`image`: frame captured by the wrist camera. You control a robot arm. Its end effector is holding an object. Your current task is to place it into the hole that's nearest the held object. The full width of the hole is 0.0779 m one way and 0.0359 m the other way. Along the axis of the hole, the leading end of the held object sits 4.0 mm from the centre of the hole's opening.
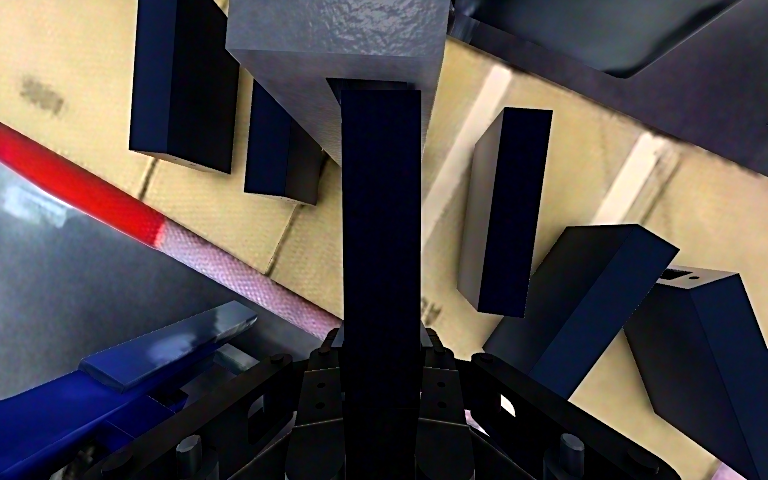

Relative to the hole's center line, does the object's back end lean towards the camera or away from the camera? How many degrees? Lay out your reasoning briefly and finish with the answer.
If it were straight, the object would be seen about 67° from end-on
It's seen about 68° from end-on
Its back end leans 68 - 67 = 1° away from the camera, so its leading end points towards the camera
=> away, 1 deg

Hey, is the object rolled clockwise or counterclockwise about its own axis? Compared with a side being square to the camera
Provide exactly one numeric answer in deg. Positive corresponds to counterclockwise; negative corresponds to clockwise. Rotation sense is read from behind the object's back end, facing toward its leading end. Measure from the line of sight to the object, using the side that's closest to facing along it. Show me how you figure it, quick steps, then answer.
Across its leading end, its midline runs from (351, 126) to (410, 126)
Square to the camera, that would run from (351, 126) to (410, 126)
So it's rolled about 0°
=> 0

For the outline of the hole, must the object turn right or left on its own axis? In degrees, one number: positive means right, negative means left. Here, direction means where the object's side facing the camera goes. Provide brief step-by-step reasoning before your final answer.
Across its leading end, its midline runs from (351, 126) to (410, 126)
Matched to the hole, that would run from (352, 128) to (410, 125)
So it's rolled about 6° right
=> -6

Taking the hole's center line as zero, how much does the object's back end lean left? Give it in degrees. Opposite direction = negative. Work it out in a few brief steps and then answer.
Leading end at (381, 126)
50 mm back along its center line: (381, 213)
If it were straight, that would be at (372, 212)
The difference has a component of 9.7 px right
At about 1.7 px/mm, that's 9.7 / 1.7 = 5.7 mm
Its back end leans asin(5.7 / 50) = 7° that way, so its leading end points left
=> -7

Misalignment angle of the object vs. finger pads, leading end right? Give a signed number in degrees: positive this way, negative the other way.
0
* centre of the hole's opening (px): (376, 121)
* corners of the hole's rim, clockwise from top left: (325, 77), (407, 81), (406, 147), (359, 143)
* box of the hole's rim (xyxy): [325, 77, 407, 147]
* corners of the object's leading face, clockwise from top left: (340, 89), (421, 89), (404, 148), (357, 148)
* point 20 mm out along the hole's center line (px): (372, 155)
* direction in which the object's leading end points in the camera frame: [-0.01, -1.00, -0.05]
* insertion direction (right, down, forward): [0.11, -0.99, -0.04]
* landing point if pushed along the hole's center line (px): (381, 119)
